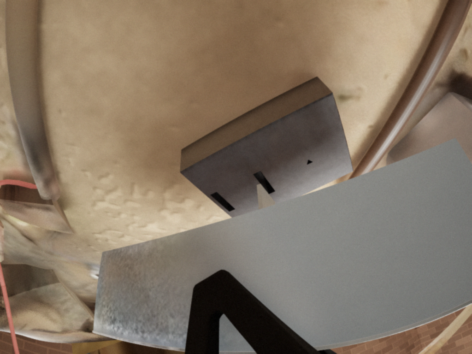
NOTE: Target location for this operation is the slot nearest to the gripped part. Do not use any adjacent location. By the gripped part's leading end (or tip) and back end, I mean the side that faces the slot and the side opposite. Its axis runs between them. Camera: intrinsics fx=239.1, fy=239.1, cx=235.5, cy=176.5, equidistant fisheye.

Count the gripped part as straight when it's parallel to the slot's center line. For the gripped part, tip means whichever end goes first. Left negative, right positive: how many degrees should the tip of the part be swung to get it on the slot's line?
-6°
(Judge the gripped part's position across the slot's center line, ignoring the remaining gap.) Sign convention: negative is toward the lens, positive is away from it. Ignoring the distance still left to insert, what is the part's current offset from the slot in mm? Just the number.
-9
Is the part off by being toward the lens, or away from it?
Toward the lens, 9 mm.
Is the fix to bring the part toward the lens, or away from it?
Away from the lens, 9 mm.
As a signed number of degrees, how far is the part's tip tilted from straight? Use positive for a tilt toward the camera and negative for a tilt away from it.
+3°
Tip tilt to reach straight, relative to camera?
3° away from the camera.
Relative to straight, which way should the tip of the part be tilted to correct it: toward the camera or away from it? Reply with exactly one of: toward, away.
away
